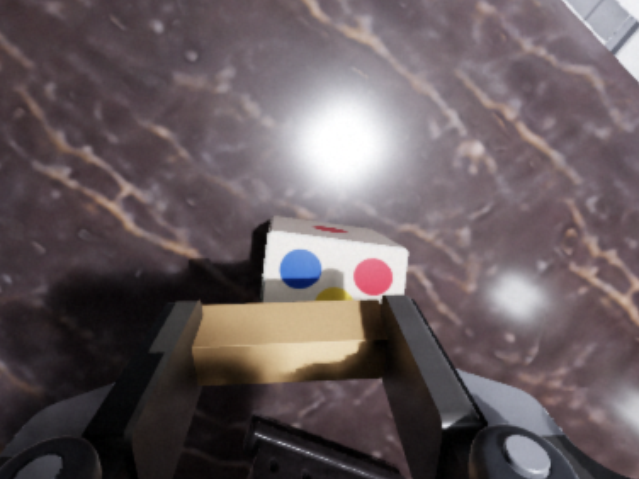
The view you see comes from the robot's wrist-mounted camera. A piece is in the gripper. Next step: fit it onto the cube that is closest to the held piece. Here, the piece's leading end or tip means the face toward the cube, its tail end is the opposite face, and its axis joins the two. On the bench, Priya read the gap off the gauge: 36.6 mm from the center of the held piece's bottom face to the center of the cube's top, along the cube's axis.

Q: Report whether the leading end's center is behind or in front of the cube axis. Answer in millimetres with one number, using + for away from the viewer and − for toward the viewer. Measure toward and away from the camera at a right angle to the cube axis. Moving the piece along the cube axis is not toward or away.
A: -14

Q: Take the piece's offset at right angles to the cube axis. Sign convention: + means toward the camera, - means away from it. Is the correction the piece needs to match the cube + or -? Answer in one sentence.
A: The correction is -.

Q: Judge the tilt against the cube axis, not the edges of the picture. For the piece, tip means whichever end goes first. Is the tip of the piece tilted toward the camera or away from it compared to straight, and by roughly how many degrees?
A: Toward the camera, 18°

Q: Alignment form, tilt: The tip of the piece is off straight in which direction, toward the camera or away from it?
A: The tip is off straight by 18° toward the camera.

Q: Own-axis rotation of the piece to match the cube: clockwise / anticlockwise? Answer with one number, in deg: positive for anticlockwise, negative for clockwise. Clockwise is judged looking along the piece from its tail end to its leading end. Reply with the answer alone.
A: -5

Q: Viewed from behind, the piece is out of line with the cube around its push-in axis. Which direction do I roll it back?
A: Clockwise
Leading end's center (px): [290, 320]
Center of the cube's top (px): [331, 308]
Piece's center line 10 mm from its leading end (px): [292, 348]
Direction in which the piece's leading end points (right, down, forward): [-0.08, -0.41, 0.91]
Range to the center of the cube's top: 13.8 cm
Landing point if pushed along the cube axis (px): [288, 281]
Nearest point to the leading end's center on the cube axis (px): [349, 356]
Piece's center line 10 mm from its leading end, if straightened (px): [291, 337]
